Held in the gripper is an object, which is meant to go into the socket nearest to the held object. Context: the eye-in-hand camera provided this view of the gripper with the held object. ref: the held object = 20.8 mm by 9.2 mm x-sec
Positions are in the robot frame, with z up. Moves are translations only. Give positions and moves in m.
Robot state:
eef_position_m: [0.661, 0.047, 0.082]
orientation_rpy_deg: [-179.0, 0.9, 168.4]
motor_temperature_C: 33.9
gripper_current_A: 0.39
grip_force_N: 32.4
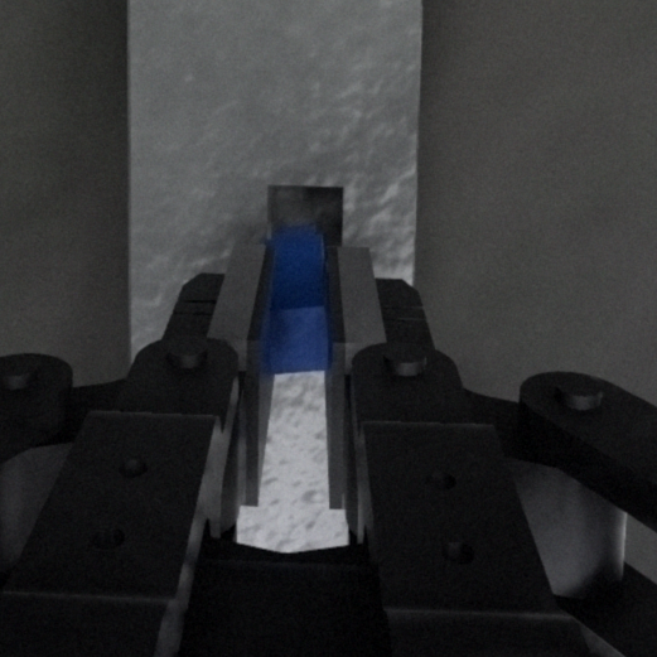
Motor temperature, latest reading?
33.9 C
